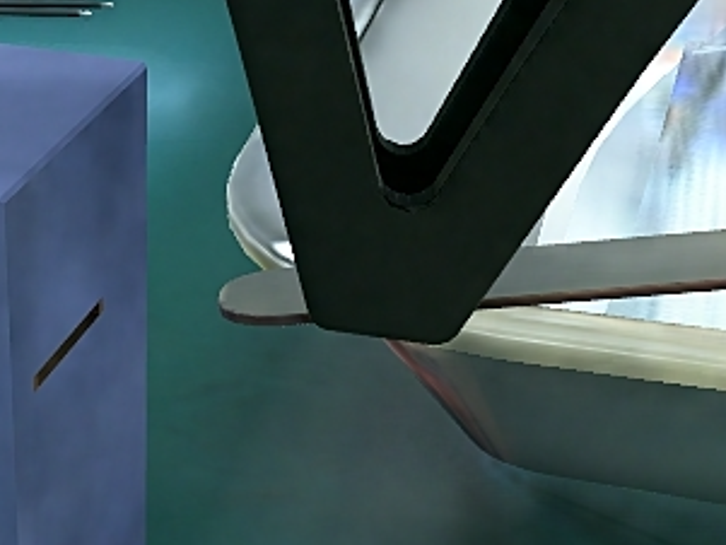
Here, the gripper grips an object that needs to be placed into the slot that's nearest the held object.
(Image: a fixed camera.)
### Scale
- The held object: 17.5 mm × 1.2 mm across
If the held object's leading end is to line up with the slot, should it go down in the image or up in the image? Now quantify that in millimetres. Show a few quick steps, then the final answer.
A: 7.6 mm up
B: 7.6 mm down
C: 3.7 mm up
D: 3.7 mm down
Leading end at [219, 300], slot at [69, 343]
Gap along the axis ≈ 17.1 mm
Pushed straight in, it lands at [74, 275]
Its miss has a component of 67.4 px up in the image
Scale that way ≈ 8.84 px/mm
Offset = 67.4 / 8.84 = 7.6 mm
Answer: B

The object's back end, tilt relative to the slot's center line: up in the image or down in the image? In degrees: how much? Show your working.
Leading end at [219, 300]
30 mm back along its center line: [503, 277]
If it were straight, that would be at [497, 349]
The difference has a component of 75.0 px up in the image
At about 9.63 px/mm, that's 75.0 / 9.63 = 7.8 mm
Its back end leans asin(7.8 / 30) = 15° that way, so its leading end points down in the image
Answer: 15 degrees up

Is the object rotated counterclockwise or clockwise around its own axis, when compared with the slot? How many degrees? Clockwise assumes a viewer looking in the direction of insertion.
9 degrees clockwise

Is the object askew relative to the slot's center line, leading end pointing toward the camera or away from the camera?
toward
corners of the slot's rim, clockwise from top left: [99, 300], [99, 314], [37, 387], [37, 373]
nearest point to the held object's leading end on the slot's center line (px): [212, 370]
